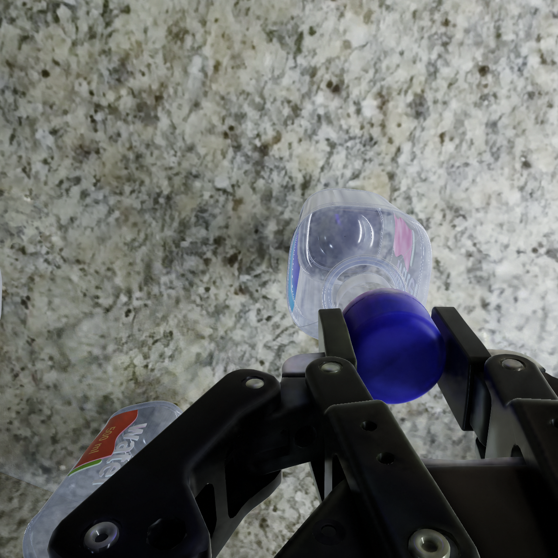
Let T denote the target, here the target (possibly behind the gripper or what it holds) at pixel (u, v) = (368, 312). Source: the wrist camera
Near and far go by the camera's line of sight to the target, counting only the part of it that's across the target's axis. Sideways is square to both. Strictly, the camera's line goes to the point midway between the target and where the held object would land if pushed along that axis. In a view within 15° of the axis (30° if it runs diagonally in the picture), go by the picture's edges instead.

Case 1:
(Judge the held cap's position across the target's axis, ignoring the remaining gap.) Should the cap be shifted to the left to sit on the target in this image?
Yes

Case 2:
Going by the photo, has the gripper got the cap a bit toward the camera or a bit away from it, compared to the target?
A bit away from the camera, 4 mm.

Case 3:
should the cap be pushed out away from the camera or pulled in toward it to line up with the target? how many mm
pulled in toward the camera, 4 mm

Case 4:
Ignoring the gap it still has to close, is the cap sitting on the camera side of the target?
No

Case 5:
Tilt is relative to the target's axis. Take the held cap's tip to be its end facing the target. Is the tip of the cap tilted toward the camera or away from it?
toward

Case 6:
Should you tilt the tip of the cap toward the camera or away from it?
away

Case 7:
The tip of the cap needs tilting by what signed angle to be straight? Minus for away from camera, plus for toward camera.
-6°
